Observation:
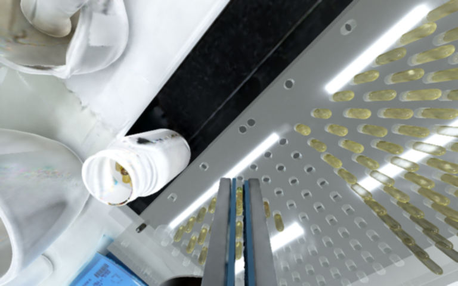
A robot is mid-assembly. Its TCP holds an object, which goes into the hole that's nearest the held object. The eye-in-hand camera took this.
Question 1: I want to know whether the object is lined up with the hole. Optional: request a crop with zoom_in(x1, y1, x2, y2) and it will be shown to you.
zoom_in(190, 140, 290, 240)
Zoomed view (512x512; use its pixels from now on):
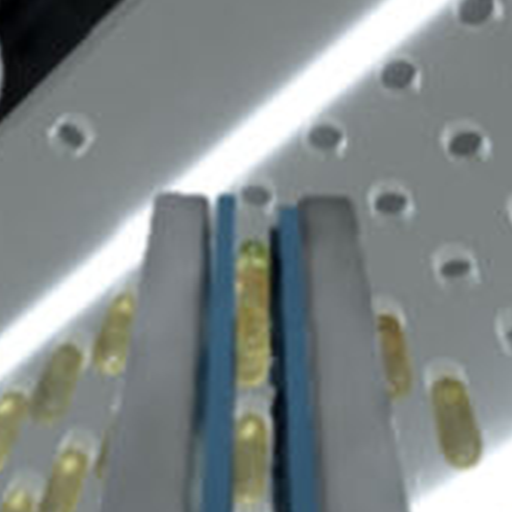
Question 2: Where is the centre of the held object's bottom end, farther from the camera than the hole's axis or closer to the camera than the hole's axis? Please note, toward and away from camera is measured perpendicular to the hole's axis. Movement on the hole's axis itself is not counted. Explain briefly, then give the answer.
Leading end at (252, 251), hole at (254, 203)
Gap along the axis ≈ 22.5 mm
Pushed straight in, it lands at (263, 179)
Its miss has a component of 25.3 px closer to the camera
Scale that way ≈ 5.66 px/mm
Offset = 25.3 / 5.66 = 4.5 mm
Final answer: Closer
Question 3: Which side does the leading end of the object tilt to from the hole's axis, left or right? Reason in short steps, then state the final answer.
Leading end at (252, 251)
10 mm back along its center line: (252, 294)
If it were straight, that would be at (246, 293)
The difference has a component of 6.7 px right
At about 8.33 px/mm, that's 6.7 / 8.33 = 0.8 mm
Its tail end leans asin(0.8 / 10) = 5° that way, so its leading end points left
Final answer: Left
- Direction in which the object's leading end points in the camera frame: [0.06, -0.24, 0.97]
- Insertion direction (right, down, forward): [0.14, -0.23, 0.96]
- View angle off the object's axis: 30 deg
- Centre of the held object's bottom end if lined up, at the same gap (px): (241, 279)
